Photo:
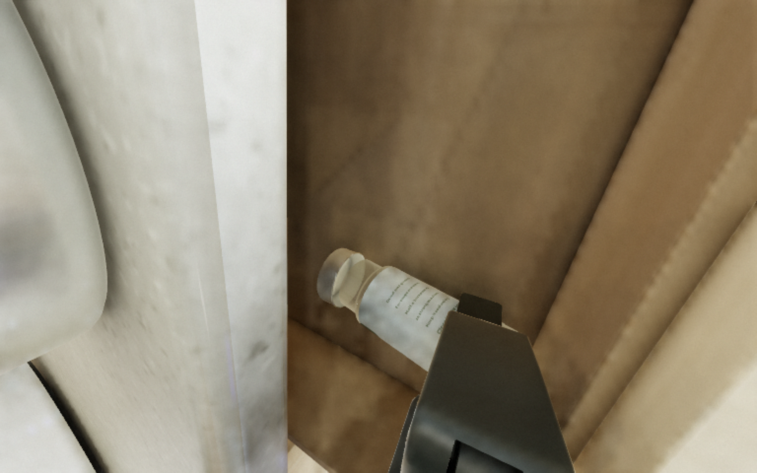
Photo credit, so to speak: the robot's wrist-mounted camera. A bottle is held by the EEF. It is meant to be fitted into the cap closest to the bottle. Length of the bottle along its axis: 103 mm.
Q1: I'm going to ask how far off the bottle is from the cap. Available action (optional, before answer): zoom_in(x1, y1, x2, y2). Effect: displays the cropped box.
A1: zoom_in(290, 180, 470, 360)
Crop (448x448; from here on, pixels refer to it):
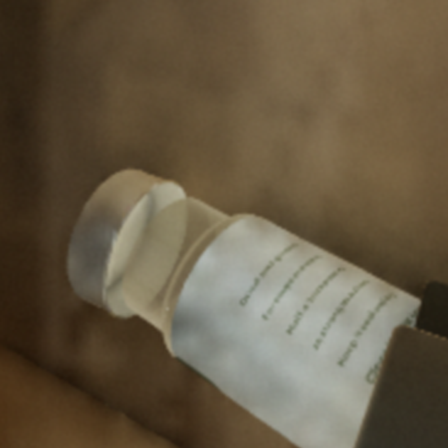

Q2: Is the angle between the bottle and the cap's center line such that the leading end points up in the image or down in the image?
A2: Up

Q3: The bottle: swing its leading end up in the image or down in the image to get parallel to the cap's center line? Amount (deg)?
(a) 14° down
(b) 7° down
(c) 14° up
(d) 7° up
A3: b

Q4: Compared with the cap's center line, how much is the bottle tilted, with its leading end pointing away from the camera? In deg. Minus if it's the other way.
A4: 7

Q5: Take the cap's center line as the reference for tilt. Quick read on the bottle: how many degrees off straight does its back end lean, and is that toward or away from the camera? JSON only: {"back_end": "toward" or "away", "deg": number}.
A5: {"back_end": "toward", "deg": 7}

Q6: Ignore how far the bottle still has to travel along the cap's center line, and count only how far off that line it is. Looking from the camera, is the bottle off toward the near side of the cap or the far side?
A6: Far side
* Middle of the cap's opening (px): (149, 249)
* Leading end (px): (168, 255)
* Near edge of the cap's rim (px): (116, 235)
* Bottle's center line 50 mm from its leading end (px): (317, 346)
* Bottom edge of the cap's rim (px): (119, 316)
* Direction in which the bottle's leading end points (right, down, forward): [-0.77, -0.35, 0.53]
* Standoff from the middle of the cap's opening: 3.9 mm
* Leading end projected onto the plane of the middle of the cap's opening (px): (157, 251)
